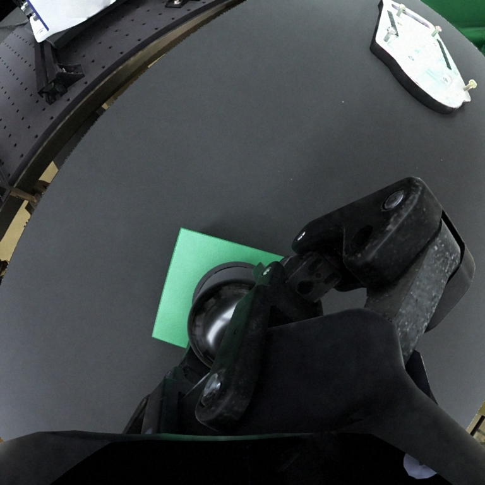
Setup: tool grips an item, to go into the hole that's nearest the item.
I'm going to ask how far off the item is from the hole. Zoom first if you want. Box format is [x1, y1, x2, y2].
[150, 210, 290, 350]
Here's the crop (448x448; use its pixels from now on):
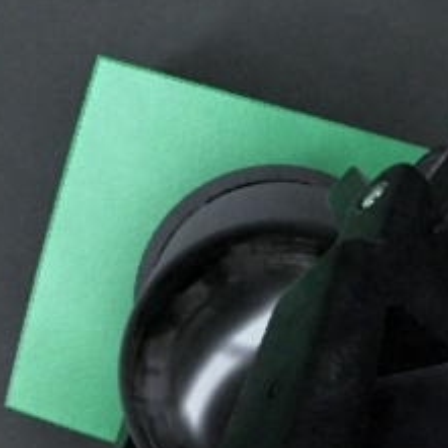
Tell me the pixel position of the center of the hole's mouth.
(277, 308)
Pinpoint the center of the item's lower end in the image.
(281, 312)
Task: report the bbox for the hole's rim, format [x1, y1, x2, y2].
[148, 179, 405, 430]
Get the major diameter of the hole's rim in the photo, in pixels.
258
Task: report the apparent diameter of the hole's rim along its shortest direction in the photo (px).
250
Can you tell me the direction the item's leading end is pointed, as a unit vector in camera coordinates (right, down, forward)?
[-0.02, -0.05, 1.00]
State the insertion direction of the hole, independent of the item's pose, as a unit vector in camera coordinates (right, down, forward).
[-0.04, 0.09, 0.99]
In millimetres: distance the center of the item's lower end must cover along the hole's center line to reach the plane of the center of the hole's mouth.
Hard to tell from nearly end-on: roughly 0 to 10 mm. A side view would help.
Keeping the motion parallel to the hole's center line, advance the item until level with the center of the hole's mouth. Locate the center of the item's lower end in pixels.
(281, 307)
